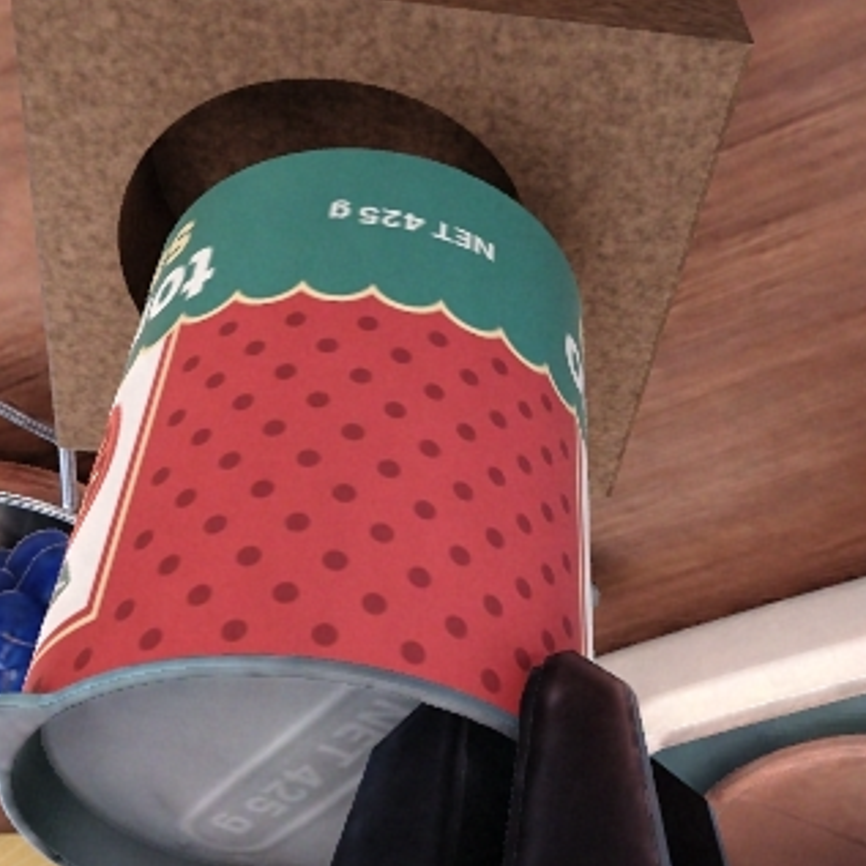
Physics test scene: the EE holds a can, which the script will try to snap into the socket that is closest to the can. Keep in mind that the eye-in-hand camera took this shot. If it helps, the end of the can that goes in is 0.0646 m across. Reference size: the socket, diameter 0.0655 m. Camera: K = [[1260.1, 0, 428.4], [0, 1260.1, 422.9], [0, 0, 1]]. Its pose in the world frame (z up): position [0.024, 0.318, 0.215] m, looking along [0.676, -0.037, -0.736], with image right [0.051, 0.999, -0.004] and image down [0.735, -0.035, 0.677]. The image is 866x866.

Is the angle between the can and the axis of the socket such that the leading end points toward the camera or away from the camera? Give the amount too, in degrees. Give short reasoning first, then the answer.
If it were straight, the can would be seen about 38° from end-on
It's seen about 43° from end-on
Its tail end leans 43 - 38 = 5° away from the camera, so its leading end points toward the camera
So: toward, 5 degrees

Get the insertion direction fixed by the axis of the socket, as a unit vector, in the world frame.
[0.00, 0.00, -1.00]

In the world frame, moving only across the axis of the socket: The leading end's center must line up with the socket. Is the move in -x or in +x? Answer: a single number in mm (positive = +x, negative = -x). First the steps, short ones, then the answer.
Move right ≈ -7.3 mm, along [0.16, 0.99, 0.00]
Move away from the camera ≈ -0.5 mm, along [0.99, -0.16, 0.00]
x: -7.3 × 0.16 + -0.5 × 0.99 = -1.7 mm
So: -1.7

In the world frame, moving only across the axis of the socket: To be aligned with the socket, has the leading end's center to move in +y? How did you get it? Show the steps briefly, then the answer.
Move right ≈ -7.3 mm, along [0.16, 0.99, 0.00]
Move away from the camera ≈ -0.5 mm, along [0.99, -0.16, 0.00]
y: -7.3 × 0.99 + -0.5 × -0.16 = -7.1 mm
So: no

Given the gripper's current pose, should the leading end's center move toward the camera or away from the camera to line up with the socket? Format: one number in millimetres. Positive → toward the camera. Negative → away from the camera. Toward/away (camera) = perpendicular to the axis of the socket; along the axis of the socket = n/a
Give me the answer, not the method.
0.5

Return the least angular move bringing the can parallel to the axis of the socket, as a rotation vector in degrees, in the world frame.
[-3, -4, 0]

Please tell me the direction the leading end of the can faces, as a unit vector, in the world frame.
[-0.08, 0.06, -1.00]

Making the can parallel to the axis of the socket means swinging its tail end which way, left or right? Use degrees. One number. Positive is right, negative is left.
3

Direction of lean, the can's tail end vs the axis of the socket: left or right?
left

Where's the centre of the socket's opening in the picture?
(326, 265)

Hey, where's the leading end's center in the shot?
(368, 321)

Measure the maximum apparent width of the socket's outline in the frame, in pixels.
415 px

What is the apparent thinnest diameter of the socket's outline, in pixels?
336 px

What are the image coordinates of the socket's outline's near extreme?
(339, 76)

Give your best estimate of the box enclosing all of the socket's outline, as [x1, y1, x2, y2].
[117, 78, 532, 416]

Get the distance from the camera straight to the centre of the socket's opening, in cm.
20.3 cm

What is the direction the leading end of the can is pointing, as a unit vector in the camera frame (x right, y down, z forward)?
[0.06, -0.73, 0.68]

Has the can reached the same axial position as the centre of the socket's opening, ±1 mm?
no

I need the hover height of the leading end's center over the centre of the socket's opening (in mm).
12.8 mm

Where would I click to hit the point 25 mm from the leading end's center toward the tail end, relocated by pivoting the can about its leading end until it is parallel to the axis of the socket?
(361, 432)

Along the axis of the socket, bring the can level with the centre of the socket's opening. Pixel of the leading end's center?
(371, 271)
